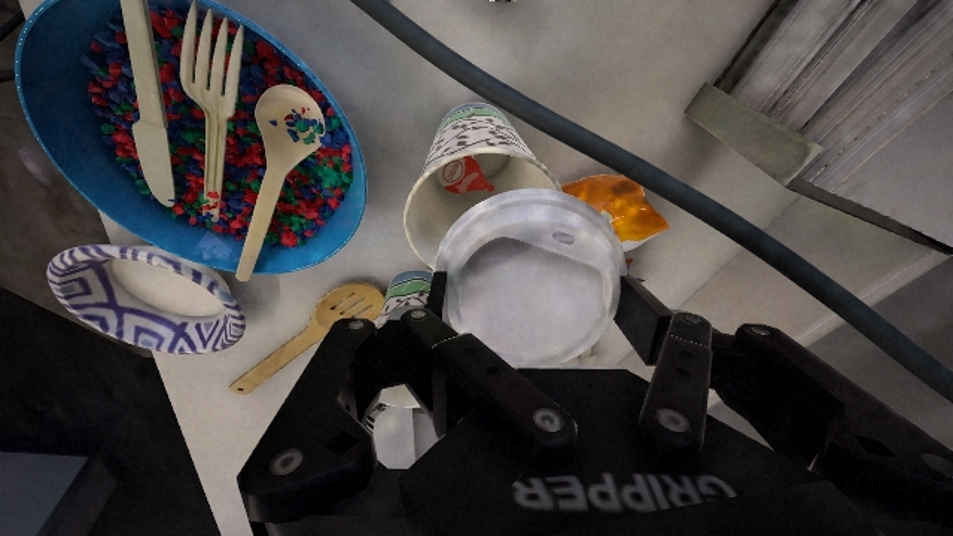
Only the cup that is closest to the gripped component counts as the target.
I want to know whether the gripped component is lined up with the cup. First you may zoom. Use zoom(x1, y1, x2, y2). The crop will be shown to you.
zoom(280, 60, 620, 400)
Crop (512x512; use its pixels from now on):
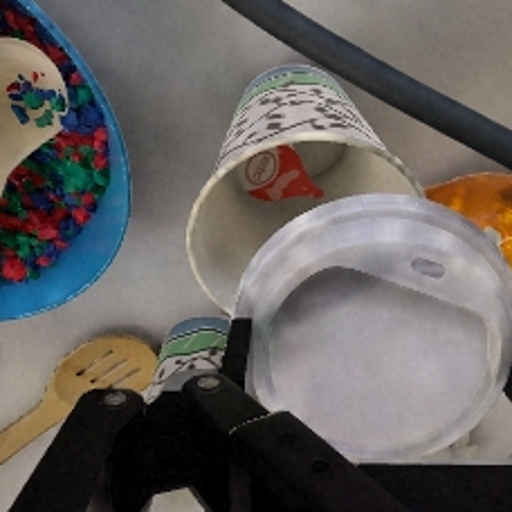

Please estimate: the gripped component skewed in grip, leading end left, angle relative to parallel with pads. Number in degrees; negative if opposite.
-2

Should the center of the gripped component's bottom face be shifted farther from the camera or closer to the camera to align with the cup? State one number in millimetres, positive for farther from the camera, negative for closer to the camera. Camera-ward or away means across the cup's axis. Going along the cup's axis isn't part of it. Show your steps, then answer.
Leading end at (373, 336), cup at (310, 250)
Gap along the axis ≈ 40.0 mm
Pushed straight on, it lands at (356, 260)
Its miss has a component of 19.2 px farther from the camera
Scale that way ≈ 2.16 px/mm
Offset = 19.2 / 2.16 = 8.9 mm
Final answer: -8.9

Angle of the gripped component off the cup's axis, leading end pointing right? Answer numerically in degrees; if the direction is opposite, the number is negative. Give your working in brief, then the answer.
Leading end at (373, 336)
10 mm back along its center line: (377, 351)
If it were straight, that would be at (379, 359)
The difference has a component of 0.8 px left
At about 3.32 px/mm, that's 0.8 / 3.32 = 0.2 mm
Its rear end leans asin(0.2 / 10) = 1° that way, so its leading end points right
Final answer: 1

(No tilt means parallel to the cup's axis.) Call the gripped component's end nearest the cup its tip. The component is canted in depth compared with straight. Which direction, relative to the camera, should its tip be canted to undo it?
Toward the camera

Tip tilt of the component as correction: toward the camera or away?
As correction, the tip should be tilted 18° toward the camera.

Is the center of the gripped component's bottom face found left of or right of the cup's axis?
right

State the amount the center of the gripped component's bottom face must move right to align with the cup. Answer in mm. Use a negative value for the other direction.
-15.8
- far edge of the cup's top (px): (329, 334)
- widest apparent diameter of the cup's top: 246 px
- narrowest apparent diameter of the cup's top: 199 px
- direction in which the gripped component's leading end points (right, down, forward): [0.03, -0.42, 0.91]
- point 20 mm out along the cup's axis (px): (315, 284)
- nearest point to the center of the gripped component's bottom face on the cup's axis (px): (320, 325)
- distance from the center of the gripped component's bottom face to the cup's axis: 18.1 mm
